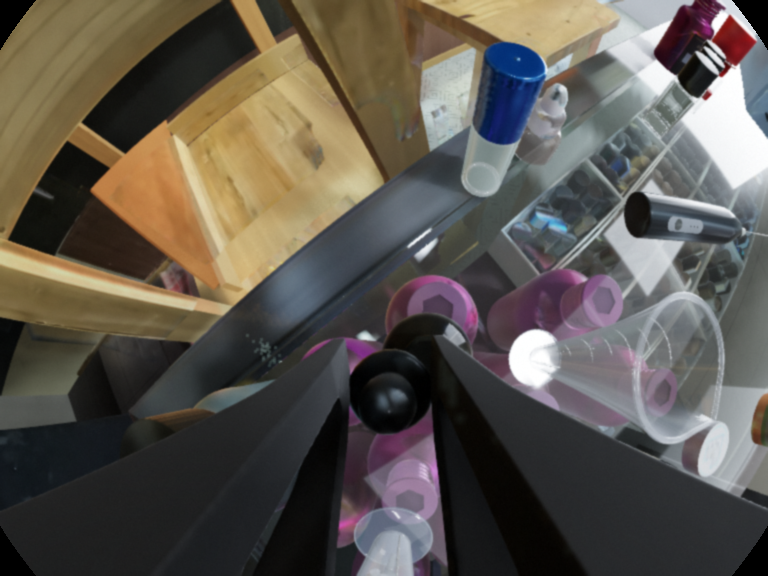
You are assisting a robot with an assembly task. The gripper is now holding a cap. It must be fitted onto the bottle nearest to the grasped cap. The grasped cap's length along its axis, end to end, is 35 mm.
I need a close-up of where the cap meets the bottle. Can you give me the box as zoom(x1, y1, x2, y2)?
zoom(280, 300, 490, 510)
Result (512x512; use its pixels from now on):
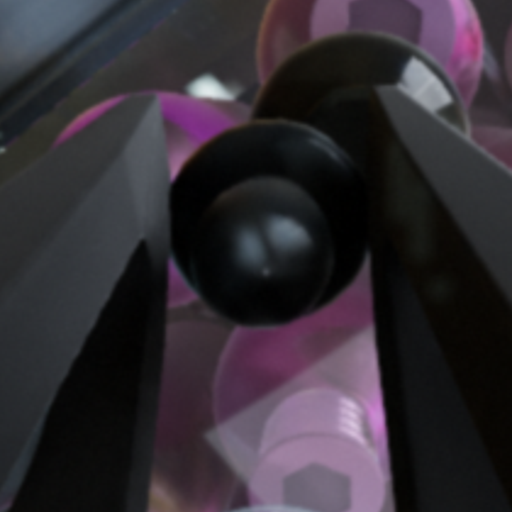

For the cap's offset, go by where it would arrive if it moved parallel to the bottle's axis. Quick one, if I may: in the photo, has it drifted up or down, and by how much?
Down, 6.6 mm
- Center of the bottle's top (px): (362, 152)
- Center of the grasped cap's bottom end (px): (271, 209)
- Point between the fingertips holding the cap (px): (266, 141)
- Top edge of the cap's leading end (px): (271, 118)
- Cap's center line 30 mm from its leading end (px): (260, 260)

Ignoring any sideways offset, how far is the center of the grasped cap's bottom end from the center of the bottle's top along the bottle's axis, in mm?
Hard to tell when looking along the axis: roughly 0 to 7 mm. A side view would settle it.
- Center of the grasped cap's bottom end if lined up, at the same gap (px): (362, 154)
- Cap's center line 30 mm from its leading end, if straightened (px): (236, 258)
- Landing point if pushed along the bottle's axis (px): (273, 206)
